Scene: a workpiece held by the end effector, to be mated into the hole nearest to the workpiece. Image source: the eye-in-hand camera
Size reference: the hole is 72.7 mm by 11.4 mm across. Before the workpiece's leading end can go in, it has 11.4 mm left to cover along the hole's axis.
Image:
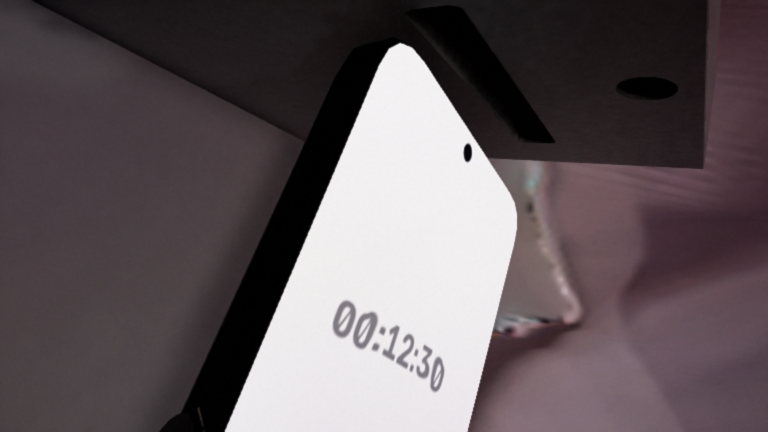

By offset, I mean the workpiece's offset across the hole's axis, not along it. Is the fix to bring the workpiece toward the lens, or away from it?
Away from the lens, 1.1 mm.
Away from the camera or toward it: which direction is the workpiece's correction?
Away from the camera.
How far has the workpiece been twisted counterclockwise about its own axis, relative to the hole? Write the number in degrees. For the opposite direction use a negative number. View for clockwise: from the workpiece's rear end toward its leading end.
6
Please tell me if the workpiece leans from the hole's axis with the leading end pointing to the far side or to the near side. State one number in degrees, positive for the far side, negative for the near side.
17
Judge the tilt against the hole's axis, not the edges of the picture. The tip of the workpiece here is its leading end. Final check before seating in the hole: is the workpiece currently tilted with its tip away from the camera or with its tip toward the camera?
It is tilted with its tip 17° away from the camera.
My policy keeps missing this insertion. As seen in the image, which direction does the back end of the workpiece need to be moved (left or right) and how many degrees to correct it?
Right, 6 degrees
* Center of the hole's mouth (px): [496, 92]
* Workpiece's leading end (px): [456, 132]
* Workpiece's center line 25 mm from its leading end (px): [425, 227]
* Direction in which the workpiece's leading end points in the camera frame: [0.32, -0.87, 0.38]
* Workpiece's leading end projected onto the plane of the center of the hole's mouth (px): [465, 85]
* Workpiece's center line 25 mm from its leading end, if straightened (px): [435, 238]
